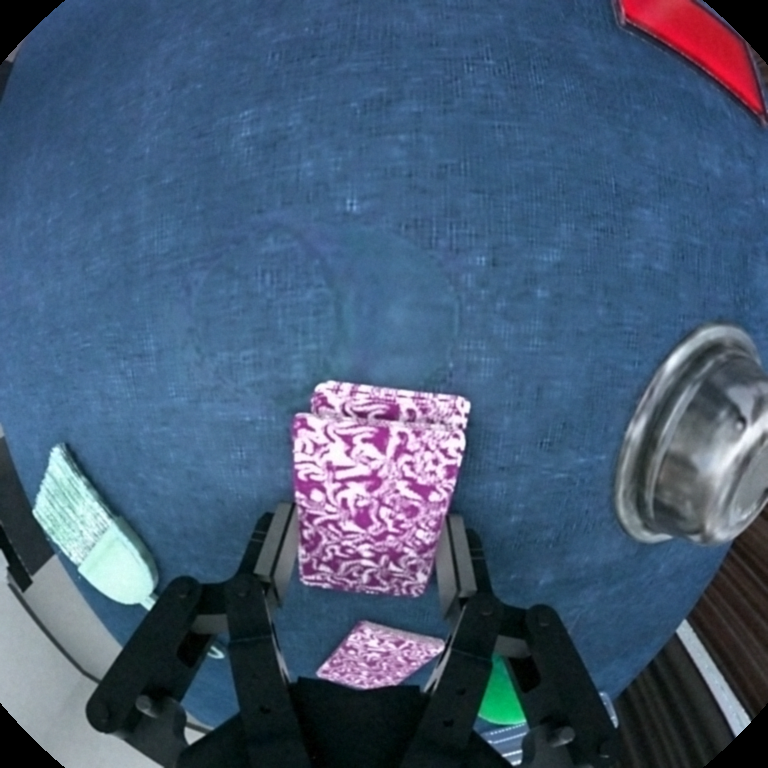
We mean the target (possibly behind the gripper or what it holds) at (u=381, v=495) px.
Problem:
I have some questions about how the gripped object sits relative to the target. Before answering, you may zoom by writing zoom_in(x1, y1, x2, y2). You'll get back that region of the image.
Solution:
zoom_in(200, 270, 530, 600)
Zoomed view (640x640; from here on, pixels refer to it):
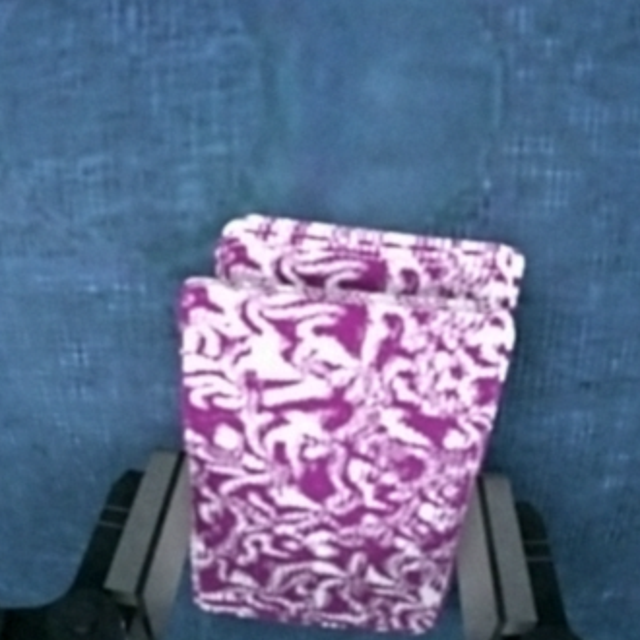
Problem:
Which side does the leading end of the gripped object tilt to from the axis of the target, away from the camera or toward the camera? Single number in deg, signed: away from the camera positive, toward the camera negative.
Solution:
-2
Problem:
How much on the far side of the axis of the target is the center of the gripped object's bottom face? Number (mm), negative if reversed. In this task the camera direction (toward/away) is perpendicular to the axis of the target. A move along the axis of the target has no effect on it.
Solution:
4.1
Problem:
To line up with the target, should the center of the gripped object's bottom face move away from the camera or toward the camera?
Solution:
Toward
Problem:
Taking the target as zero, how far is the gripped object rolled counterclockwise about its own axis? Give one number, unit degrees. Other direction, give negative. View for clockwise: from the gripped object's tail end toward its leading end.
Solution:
1
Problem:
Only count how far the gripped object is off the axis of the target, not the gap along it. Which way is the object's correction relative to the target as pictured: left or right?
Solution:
Right
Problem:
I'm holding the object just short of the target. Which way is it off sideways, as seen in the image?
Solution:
Left.
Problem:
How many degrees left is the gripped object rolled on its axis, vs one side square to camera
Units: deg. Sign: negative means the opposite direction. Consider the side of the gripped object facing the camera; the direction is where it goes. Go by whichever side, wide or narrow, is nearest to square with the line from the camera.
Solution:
1
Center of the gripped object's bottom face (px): (328, 481)
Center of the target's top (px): (352, 437)
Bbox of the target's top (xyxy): [225, 226, 519, 585]
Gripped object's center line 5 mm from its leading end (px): (326, 497)
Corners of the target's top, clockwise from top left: (225, 226), (519, 255), (448, 585), (225, 564)
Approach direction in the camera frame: [0.04, -0.28, 0.96]
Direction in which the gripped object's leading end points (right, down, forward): [0.03, -0.31, 0.95]
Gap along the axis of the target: 11.2 mm
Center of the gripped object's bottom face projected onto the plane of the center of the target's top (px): (331, 450)
